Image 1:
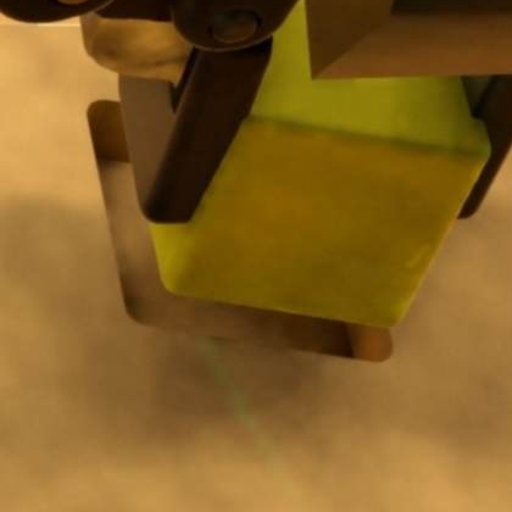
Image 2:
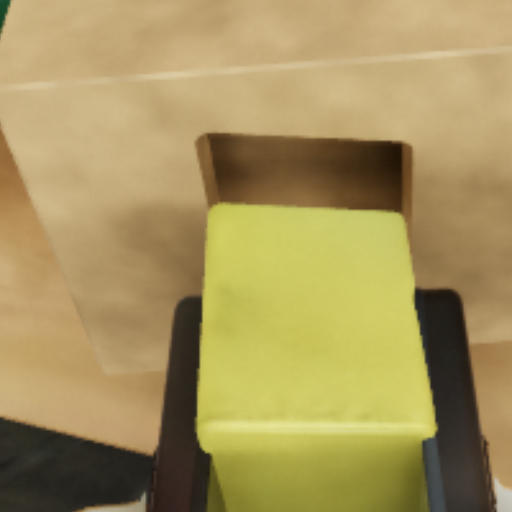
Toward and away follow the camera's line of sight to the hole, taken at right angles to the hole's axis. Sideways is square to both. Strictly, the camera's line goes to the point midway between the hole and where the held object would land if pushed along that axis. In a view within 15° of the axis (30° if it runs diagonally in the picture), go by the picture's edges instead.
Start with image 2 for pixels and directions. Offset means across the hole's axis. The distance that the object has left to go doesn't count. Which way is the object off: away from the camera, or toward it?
away
